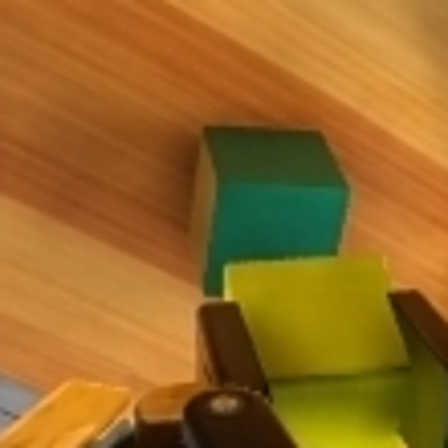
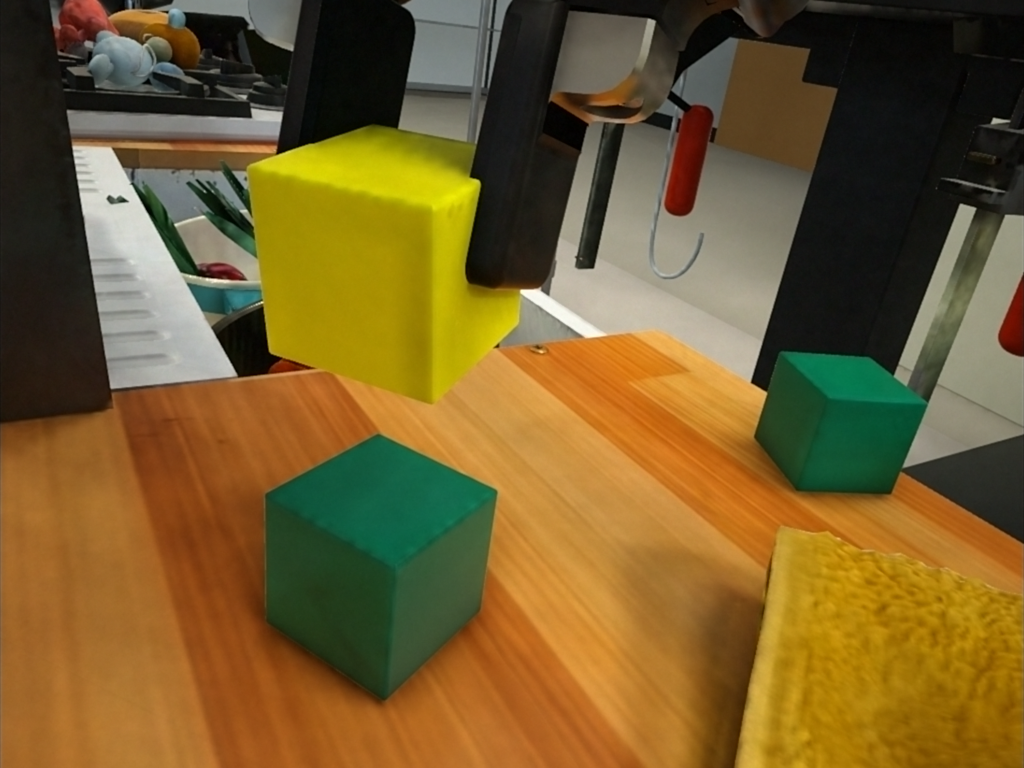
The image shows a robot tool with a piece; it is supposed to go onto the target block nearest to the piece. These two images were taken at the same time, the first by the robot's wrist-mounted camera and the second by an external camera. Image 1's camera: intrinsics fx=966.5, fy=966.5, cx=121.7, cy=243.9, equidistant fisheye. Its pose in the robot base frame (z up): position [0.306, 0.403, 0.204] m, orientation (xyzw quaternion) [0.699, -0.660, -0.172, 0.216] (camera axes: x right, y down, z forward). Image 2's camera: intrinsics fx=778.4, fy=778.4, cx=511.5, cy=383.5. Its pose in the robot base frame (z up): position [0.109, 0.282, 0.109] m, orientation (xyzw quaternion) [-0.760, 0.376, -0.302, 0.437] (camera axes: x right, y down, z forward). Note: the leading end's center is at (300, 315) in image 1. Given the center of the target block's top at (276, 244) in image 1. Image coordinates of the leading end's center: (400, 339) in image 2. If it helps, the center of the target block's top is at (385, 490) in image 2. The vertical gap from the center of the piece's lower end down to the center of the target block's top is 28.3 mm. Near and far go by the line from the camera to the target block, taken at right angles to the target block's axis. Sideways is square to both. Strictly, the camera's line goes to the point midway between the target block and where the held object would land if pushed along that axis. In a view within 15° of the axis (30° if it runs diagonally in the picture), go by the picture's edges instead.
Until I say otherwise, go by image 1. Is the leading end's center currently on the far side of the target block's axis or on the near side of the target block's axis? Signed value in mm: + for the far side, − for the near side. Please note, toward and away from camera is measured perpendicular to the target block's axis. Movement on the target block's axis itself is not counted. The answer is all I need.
-2
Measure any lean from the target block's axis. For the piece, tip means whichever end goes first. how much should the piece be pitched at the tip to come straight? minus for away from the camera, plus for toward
-6.4°
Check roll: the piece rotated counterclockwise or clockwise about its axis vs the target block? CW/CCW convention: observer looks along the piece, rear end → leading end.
counterclockwise
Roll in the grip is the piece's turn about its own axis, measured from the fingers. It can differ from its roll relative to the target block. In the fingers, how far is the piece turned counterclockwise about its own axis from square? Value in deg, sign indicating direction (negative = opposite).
1.9
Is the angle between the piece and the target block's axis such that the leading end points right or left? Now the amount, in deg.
right, 3.3°
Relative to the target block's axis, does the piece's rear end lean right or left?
left
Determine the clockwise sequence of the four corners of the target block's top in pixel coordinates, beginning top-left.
(217, 181), (353, 188), (329, 302), (201, 298)
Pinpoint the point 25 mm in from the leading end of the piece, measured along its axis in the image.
(323, 414)
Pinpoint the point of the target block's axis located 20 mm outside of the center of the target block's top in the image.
(294, 298)
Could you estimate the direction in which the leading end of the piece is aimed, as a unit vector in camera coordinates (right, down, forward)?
[-0.03, -0.63, 0.78]
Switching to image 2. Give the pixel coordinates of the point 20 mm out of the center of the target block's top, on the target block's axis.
(393, 389)
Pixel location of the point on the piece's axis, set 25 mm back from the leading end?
(396, 187)
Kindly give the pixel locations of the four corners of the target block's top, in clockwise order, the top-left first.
(261, 492), (378, 430), (501, 489), (395, 569)
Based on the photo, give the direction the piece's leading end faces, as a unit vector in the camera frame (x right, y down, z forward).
[-0.06, 0.85, 0.53]
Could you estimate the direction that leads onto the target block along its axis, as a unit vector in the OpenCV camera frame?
[-0.13, 0.89, 0.44]
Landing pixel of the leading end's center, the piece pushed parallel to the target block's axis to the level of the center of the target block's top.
(389, 484)
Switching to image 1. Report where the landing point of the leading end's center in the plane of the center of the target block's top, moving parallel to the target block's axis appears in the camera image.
(274, 237)
